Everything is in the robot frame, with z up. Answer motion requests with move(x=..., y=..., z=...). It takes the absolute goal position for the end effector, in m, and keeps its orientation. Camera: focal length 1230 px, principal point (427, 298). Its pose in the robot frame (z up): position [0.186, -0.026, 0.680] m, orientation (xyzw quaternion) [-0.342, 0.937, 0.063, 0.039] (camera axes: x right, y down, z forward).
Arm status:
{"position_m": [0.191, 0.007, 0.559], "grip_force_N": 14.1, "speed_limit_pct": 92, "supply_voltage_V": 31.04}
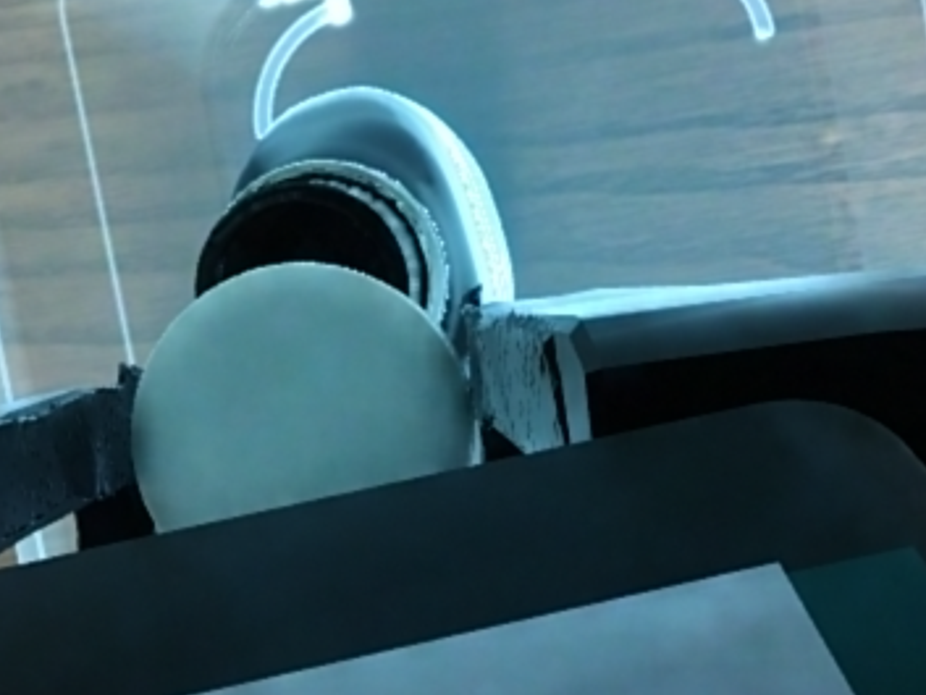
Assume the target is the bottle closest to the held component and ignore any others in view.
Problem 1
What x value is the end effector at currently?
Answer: 0.191
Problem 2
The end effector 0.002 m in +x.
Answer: move(x=0.193, y=0.007, z=0.559)
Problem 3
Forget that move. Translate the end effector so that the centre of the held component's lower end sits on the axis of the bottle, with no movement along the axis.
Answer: move(x=0.203, y=0.002, z=0.559)
